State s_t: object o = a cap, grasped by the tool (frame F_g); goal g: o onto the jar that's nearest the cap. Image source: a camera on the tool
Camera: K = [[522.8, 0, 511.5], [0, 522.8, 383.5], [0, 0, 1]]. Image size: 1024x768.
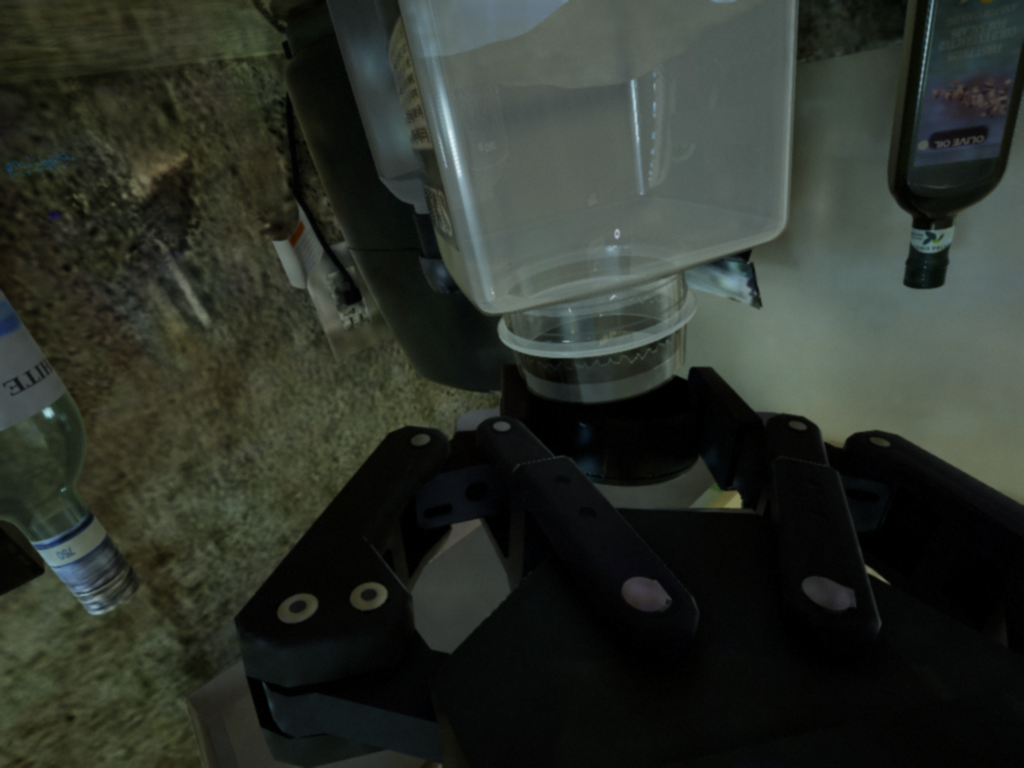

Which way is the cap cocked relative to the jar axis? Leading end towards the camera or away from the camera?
away
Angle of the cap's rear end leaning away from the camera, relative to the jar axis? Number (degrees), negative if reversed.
-10.0
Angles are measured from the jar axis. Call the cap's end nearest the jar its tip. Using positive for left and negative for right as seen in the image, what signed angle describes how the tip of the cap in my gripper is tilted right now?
-11.6°
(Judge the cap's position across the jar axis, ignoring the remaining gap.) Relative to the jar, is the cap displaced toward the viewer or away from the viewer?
Toward the viewer
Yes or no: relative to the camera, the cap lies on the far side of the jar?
No
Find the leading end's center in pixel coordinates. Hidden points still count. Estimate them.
(612, 386)
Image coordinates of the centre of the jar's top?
(600, 362)
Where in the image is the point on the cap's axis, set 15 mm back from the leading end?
(608, 432)
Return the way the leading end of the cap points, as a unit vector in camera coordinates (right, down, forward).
[0.02, -0.95, -0.32]
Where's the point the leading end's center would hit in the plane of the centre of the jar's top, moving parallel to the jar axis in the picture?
(609, 363)
